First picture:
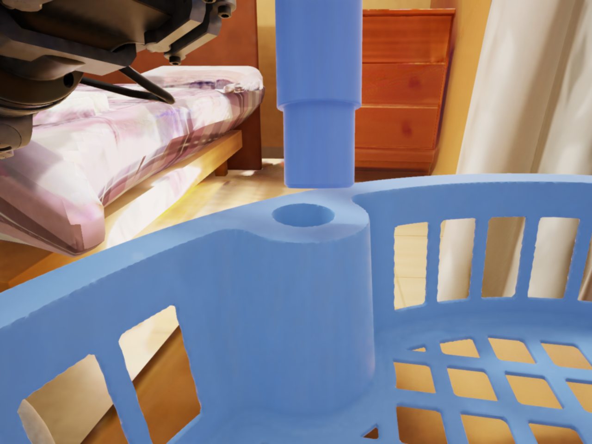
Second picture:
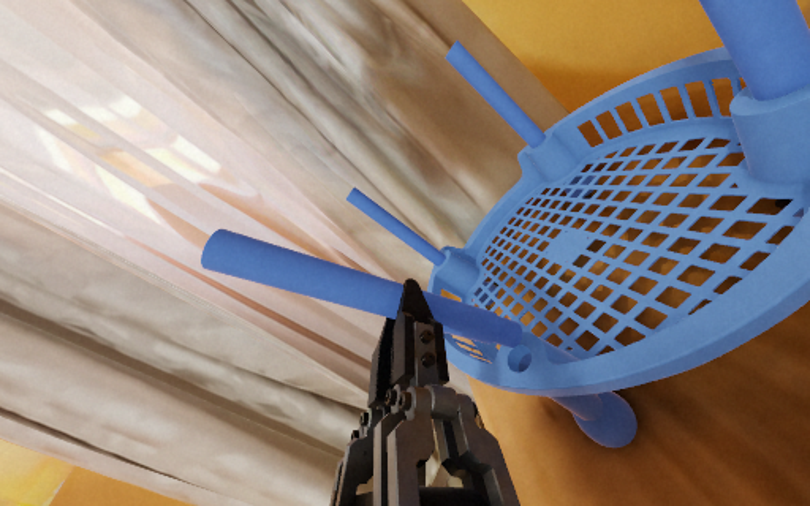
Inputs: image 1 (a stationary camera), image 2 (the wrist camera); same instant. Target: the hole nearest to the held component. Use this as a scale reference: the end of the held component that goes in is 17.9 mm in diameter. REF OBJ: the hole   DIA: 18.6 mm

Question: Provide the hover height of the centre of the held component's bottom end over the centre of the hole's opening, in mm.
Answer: 11.9 mm
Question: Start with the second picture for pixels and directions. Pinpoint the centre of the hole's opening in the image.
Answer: (518, 358)
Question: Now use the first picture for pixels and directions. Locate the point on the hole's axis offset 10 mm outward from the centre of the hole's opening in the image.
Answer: (303, 182)
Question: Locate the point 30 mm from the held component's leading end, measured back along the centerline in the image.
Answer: (318, 66)
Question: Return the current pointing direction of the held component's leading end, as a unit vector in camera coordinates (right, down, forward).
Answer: [0.01, 0.99, 0.12]
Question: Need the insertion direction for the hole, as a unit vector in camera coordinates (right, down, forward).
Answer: [0.00, 0.92, 0.39]
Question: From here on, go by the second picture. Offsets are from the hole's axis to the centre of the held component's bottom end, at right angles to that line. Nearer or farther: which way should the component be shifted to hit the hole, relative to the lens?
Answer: Nearer
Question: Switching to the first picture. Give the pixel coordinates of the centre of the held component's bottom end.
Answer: (319, 187)
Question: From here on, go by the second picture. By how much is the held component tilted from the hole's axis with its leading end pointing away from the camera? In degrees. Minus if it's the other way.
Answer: 0
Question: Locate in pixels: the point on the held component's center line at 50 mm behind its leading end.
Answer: (450, 316)
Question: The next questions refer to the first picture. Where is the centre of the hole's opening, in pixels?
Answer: (303, 214)
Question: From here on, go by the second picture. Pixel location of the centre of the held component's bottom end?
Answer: (513, 334)
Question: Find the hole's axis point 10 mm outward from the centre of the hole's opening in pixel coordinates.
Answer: (509, 351)
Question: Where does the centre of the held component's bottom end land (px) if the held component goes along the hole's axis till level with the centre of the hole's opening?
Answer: (524, 342)
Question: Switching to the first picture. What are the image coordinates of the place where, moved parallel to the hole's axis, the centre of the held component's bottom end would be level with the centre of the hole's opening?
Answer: (317, 229)
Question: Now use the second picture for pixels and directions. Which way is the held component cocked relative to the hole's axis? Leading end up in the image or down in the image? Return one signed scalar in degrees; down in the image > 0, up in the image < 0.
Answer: -16
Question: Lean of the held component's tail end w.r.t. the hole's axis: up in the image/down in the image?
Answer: down
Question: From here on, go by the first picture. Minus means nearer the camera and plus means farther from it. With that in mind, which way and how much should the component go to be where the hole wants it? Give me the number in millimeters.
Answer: +11.1 mm
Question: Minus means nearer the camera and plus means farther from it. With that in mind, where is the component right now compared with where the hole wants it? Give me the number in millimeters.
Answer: -11.1 mm
